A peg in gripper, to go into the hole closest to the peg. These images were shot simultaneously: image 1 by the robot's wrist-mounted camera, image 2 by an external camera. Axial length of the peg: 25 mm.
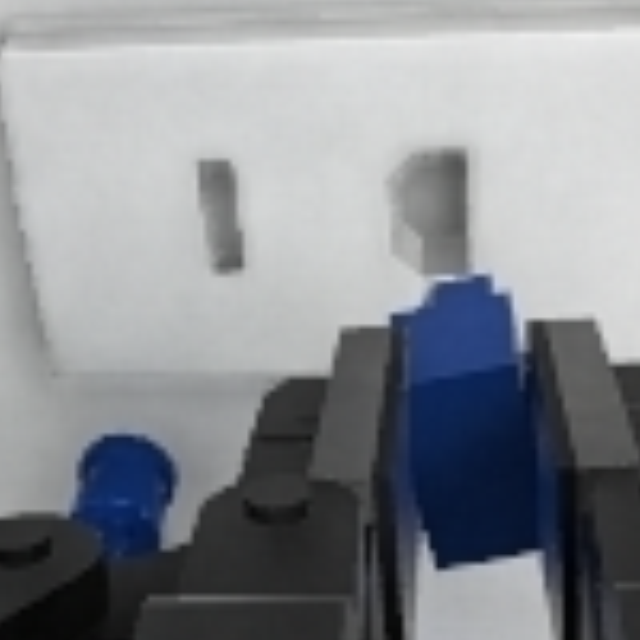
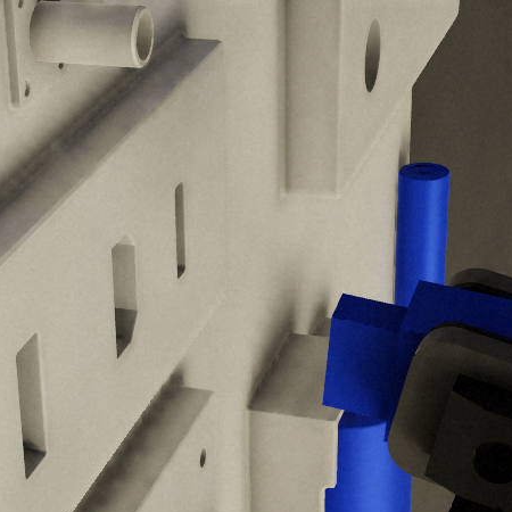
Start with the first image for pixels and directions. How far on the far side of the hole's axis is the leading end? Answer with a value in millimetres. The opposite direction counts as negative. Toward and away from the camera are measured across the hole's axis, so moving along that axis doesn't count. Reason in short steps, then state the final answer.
The first image: leading end at (469,347), hole at (428,216)
The second image: leading end at (334,345), hole at (126,291)
Let g be the gap along the axis, d the offset away from the first image's camera, and s the offset to the right in the first image
s ≈ 4.6 mm
In the first image it looks 14.2 mm out along the axis: 0.49 g + 0.87 d - 0.02 s = 14.2
In the second image it looks 31.1 mm out along the axis: 0.94 g - 0.14 d - 0.3 s = 31.1
Solving: g = 34.1 mm, d = -2.8 mm
Final answer: -2.8

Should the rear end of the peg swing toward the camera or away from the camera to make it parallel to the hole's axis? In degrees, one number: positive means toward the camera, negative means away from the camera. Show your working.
If it were straight, the peg would be seen about 34° from end-on
It's seen about 27° from end-on
Its rear end leans 34 - 27 = 7° toward the camera, so its leading end points away from the camera
Final answer: -7
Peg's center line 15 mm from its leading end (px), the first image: (472,416)
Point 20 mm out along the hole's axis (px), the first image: (427,300)
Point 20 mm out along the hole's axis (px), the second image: (250,305)
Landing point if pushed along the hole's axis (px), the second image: (116,318)
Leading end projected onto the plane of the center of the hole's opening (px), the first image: (464,198)
